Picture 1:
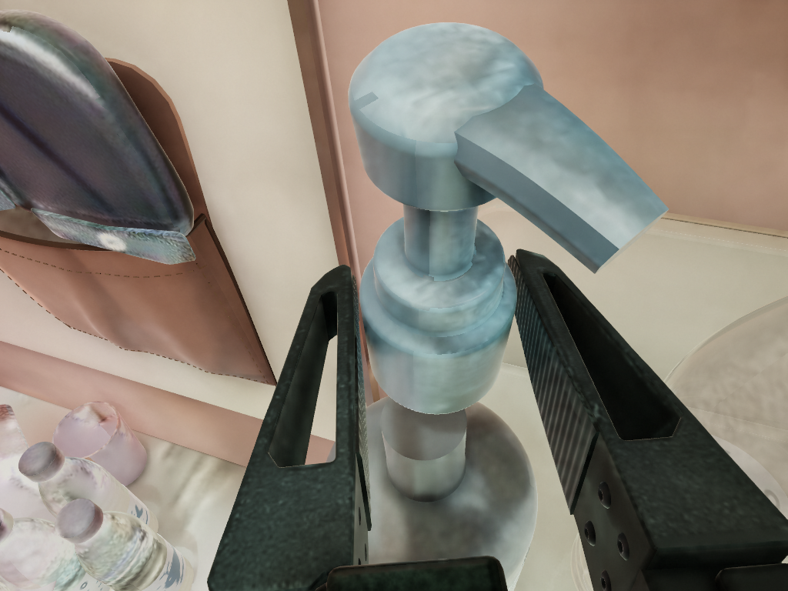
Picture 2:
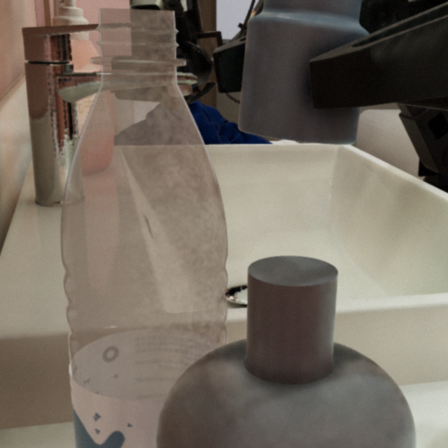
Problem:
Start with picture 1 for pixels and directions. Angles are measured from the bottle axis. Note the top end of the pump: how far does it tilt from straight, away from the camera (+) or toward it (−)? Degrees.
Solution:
-7°
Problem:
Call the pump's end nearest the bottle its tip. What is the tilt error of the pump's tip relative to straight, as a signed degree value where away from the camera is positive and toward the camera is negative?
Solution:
+7°
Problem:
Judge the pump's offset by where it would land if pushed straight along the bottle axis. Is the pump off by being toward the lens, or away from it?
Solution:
Toward the lens, 2 mm.
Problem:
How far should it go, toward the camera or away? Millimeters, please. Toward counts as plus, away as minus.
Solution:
-2 mm
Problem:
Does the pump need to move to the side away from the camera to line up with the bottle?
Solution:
Yes
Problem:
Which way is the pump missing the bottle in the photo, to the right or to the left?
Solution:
It's missing it to the right.
